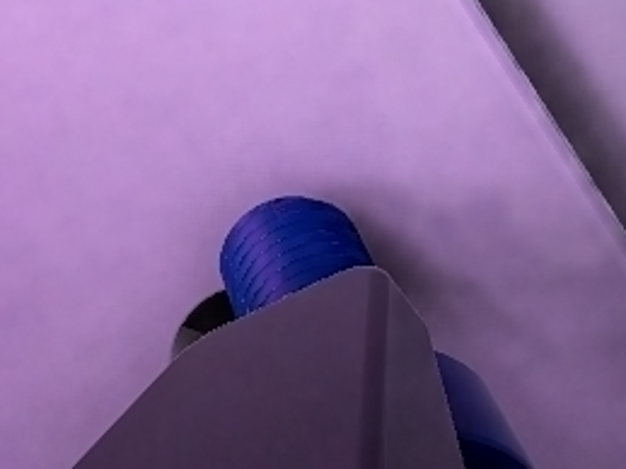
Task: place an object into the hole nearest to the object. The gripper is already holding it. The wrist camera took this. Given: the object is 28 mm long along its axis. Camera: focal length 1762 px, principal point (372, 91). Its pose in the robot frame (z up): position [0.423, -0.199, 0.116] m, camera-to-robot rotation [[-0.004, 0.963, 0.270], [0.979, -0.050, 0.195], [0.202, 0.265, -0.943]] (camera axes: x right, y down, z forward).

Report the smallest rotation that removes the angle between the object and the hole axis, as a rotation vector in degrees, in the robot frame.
[3, -7, 0]
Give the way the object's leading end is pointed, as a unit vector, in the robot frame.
[-0.12, -0.05, -0.99]
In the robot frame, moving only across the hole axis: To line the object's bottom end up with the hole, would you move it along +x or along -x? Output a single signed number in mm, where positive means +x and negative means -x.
+7
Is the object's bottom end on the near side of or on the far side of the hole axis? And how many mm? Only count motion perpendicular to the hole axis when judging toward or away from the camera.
Near side, 6 mm
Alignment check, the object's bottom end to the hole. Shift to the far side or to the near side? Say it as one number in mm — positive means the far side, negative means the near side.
+6
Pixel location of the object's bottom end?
(289, 255)
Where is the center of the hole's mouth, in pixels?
(249, 357)
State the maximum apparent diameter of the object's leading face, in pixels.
143 px
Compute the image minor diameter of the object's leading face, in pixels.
122 px
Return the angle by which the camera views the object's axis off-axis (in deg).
30.2 degrees
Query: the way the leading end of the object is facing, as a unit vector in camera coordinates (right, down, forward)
[-0.25, -0.38, 0.89]
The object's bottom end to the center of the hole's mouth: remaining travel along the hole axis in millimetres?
2 mm
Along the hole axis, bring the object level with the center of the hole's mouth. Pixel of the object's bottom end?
(283, 241)
